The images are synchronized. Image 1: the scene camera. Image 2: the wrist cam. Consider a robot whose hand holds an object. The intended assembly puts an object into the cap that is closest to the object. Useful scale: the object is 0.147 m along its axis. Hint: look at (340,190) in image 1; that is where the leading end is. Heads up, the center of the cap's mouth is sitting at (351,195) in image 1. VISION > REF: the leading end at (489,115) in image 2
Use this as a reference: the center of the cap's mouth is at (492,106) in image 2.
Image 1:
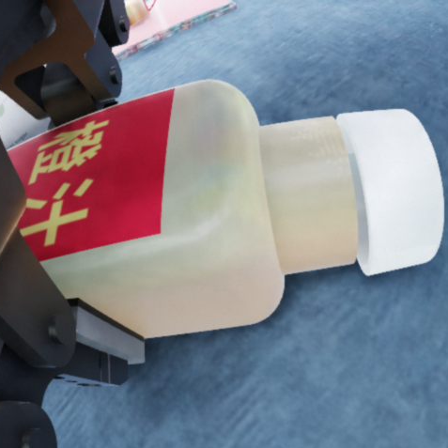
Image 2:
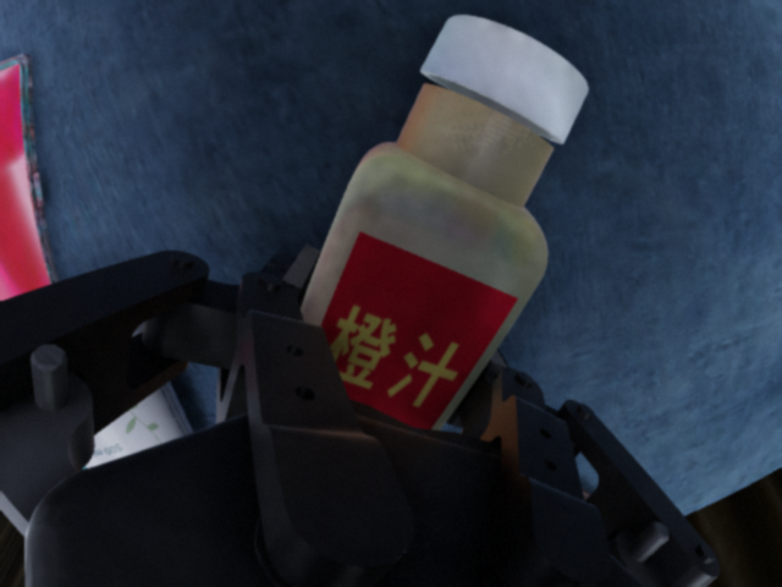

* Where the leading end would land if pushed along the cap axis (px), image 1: (351,188)
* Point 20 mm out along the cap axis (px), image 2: (457,175)
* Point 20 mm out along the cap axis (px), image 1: (269,209)
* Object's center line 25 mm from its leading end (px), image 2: (445,204)
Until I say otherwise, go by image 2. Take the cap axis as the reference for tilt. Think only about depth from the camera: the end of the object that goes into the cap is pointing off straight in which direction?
Away from the camera
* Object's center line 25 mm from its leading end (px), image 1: (234,207)
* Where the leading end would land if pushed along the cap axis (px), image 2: (493,106)
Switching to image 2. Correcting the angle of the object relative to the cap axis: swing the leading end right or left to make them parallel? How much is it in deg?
0.7 deg right
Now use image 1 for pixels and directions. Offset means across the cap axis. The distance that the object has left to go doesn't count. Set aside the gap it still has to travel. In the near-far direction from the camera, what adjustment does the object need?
Move it farther from the camera.
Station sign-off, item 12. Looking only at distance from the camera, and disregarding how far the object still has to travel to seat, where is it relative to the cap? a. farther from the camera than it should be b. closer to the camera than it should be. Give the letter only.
b
